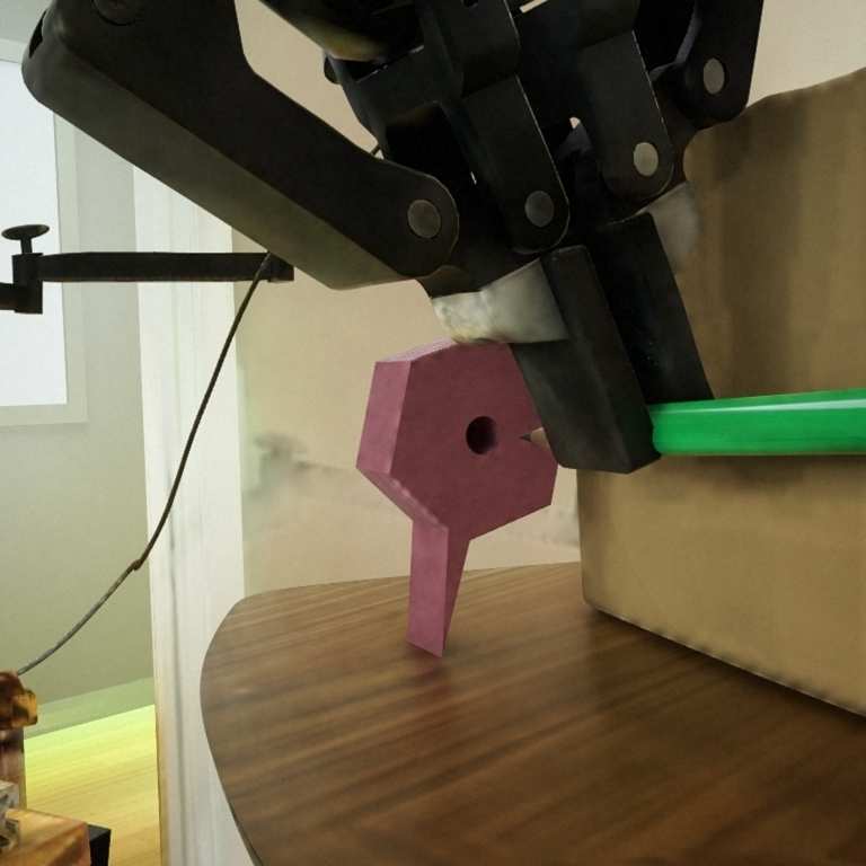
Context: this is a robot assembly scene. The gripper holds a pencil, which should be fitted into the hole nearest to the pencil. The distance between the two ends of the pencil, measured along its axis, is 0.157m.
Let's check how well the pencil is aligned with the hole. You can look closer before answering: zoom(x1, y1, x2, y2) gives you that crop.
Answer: zoom(430, 370, 560, 500)
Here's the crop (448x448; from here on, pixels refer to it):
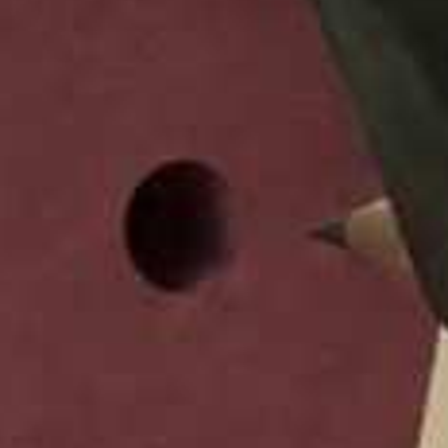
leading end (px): [311, 234]
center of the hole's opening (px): [184, 227]
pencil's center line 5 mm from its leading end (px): [355, 232]
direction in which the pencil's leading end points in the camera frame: [-0.43, 0.03, 0.90]
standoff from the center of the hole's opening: 15.6 mm
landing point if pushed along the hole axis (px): [180, 221]

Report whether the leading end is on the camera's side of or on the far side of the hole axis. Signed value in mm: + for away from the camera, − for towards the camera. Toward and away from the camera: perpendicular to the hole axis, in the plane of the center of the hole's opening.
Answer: -0.4

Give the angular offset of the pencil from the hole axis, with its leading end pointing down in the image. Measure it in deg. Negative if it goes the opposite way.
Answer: +4

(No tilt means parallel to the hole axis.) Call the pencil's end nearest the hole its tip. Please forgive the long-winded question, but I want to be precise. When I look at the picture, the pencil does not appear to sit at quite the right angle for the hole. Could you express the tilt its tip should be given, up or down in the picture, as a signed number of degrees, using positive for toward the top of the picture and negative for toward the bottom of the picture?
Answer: +4°
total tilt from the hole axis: 4°
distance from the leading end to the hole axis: 0.5 mm
